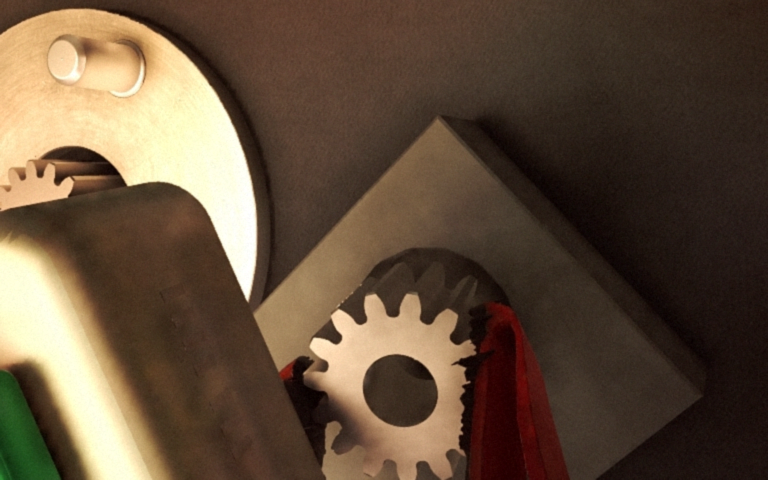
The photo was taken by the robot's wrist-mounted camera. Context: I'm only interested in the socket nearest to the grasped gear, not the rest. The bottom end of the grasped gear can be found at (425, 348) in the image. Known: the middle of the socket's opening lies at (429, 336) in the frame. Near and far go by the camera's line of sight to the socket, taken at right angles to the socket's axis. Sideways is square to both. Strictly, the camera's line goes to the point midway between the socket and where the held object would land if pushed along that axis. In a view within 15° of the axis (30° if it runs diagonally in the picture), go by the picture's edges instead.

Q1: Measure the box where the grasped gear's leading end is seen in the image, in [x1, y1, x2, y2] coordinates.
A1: [338, 261, 516, 433]
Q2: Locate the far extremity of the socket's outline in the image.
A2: (360, 377)
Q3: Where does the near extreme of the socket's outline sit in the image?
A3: (505, 292)
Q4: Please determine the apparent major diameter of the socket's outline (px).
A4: 181
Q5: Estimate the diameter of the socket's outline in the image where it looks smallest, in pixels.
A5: 165
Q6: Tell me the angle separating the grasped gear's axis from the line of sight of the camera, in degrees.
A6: 23
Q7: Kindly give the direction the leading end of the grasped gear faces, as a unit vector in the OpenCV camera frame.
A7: [0.26, -0.21, 0.94]
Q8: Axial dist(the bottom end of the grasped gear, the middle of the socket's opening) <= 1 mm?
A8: no
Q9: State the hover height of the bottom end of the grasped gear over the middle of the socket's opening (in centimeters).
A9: 0.8
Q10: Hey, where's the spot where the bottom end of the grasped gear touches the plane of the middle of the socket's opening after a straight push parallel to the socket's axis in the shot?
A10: (437, 341)
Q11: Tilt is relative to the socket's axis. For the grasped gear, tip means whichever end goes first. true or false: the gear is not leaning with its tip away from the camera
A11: false
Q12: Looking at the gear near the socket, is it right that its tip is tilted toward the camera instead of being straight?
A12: No
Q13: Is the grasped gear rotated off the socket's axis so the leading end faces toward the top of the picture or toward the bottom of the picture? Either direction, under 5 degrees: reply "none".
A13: up
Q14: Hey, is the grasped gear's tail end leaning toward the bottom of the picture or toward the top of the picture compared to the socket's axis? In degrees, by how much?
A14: 10 degrees down
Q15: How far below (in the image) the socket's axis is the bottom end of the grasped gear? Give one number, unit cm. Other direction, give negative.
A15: 0.2
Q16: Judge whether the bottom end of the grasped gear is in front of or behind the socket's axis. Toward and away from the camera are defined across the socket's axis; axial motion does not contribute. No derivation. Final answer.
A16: in front
